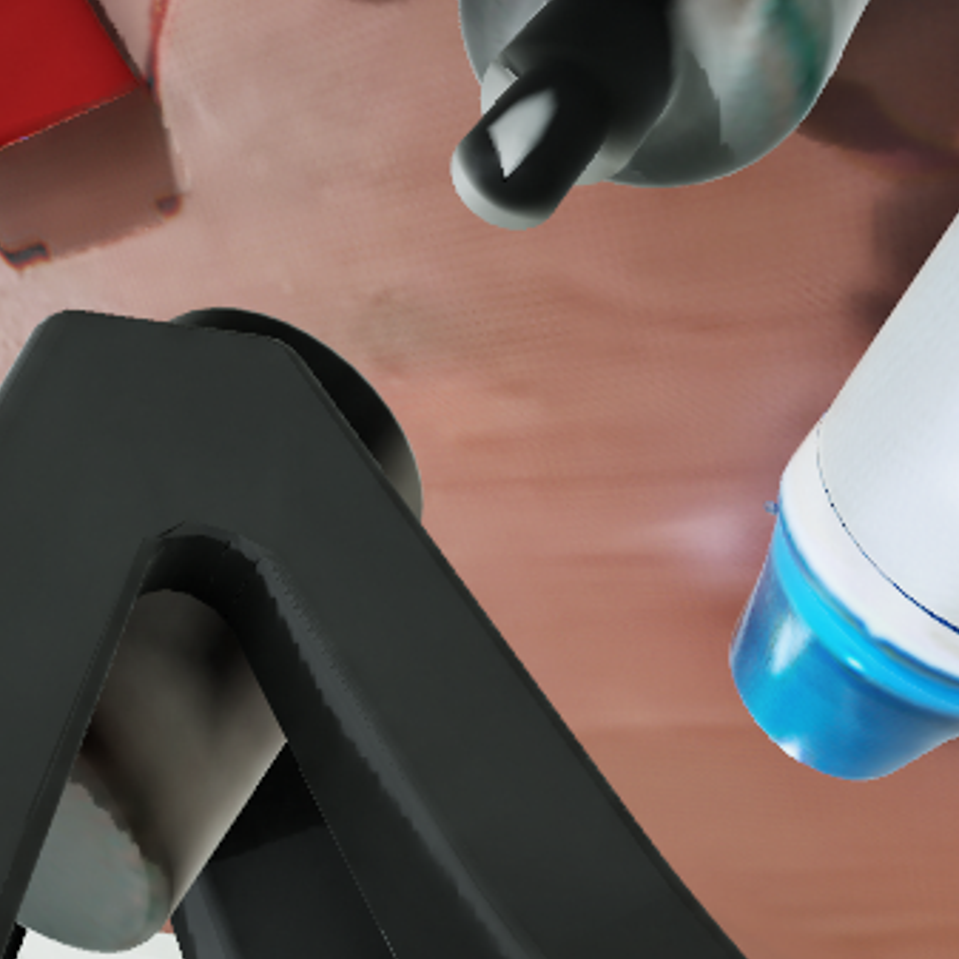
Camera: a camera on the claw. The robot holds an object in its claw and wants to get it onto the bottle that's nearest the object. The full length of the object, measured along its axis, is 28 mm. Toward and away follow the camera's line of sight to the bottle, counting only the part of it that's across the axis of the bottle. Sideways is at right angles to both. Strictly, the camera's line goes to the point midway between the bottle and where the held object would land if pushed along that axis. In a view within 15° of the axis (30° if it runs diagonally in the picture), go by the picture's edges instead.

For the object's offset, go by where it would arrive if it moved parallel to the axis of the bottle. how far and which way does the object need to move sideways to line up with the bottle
0.7 mm right
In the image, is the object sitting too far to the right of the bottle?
No
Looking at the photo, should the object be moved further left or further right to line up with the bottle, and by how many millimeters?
Further right, 0.7 mm
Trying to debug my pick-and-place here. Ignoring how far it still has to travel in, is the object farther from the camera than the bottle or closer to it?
Farther
